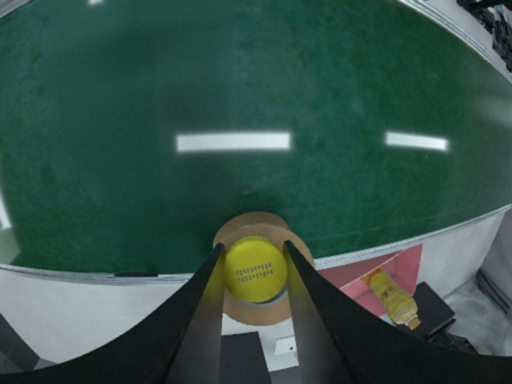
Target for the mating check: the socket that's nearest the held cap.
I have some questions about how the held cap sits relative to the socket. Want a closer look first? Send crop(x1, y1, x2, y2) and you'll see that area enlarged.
crop(160, 160, 340, 340)
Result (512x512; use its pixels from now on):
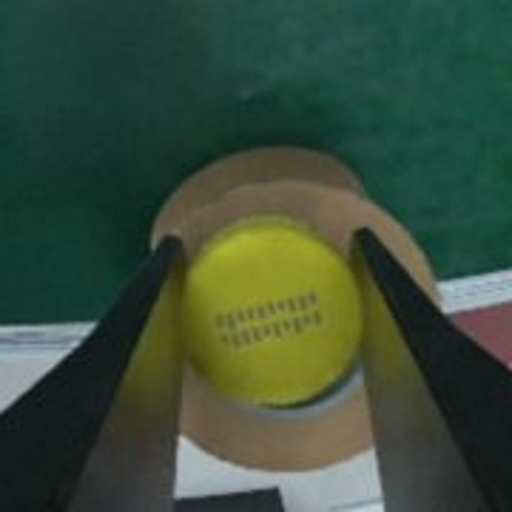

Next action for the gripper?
Shift the held cap 4.2 mm right and 11.1 mm down in the image. Then guide it straight in.

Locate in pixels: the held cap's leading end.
(269, 296)

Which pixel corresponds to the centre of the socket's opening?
(288, 336)

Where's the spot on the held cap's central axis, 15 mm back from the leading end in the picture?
(270, 314)

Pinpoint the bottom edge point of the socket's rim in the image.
(288, 409)

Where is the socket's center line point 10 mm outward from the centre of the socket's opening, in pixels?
(291, 349)

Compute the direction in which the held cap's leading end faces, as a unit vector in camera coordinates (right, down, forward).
[-0.01, 0.11, 0.99]

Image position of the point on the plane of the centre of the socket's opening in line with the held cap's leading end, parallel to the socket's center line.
(268, 285)
